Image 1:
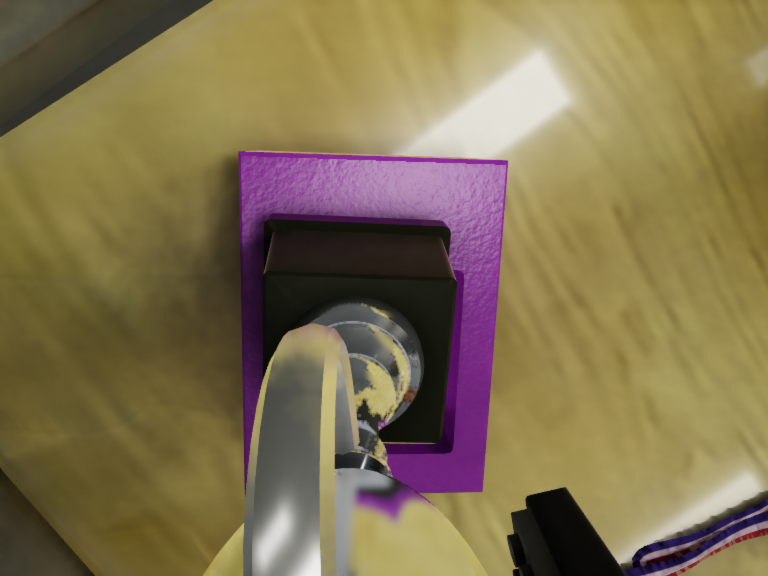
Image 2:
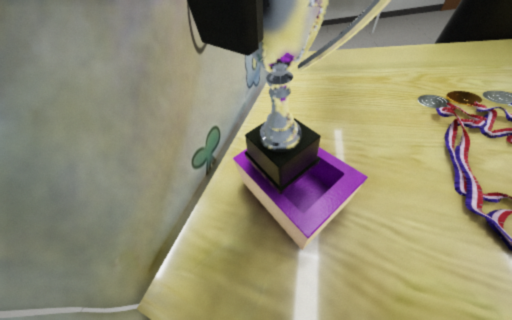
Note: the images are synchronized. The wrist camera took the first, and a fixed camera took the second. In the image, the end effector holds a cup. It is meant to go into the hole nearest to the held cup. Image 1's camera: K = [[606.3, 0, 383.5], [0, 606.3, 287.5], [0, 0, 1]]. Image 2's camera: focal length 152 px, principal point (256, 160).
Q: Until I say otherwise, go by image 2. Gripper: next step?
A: Tilt the cup's back end 3.3° to the left and 4.4° away from the viewer, pivoting on its leading end. Move the cup 16.9 mm to the right and 8.8 mm toward the viewer. Then push it straight in.
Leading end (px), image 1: (353, 309)
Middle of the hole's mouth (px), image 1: (369, 364)
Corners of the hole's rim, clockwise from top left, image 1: (277, 267), (464, 270), (452, 453), (278, 455)
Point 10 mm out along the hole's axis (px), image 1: (372, 377)
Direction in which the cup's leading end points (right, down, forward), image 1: [-0.07, -0.31, 0.95]
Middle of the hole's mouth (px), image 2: (298, 171)
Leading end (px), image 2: (280, 159)
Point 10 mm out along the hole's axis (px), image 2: (299, 165)
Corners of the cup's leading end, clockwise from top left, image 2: (245, 156), (280, 132), (319, 163), (280, 195)
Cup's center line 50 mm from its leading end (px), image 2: (282, 119)
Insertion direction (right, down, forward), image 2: [0.16, 0.61, 0.78]
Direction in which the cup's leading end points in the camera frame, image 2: [0.11, 0.55, 0.83]
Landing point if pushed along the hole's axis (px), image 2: (280, 163)
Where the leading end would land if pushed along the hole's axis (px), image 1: (353, 304)
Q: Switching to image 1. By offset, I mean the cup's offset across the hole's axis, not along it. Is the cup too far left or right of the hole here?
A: left
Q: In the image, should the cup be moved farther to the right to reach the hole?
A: Yes
